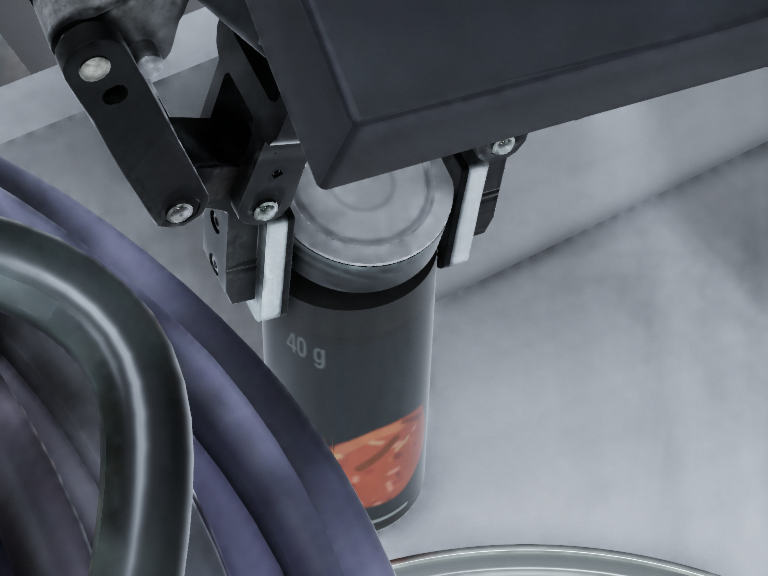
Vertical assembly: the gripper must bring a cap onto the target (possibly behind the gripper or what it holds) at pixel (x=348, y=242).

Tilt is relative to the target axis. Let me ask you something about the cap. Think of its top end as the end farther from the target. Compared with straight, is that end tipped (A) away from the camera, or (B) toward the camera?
B
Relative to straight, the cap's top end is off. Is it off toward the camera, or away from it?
toward
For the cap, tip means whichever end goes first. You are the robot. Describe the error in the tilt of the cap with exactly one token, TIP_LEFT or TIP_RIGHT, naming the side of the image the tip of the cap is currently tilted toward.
TIP_LEFT
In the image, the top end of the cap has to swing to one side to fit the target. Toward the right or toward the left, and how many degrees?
Toward the left, 8°
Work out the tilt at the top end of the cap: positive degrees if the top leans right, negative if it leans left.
+8°
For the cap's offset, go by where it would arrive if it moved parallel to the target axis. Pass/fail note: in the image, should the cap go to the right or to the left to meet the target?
To the left
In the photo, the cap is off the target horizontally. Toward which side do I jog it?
The left side
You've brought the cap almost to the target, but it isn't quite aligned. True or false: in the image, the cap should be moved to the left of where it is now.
True
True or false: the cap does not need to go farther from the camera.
True
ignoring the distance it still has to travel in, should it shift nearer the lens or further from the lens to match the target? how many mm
nearer the lens, 1.3 mm
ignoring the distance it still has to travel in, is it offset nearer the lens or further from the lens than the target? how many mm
further from the lens, 1.3 mm
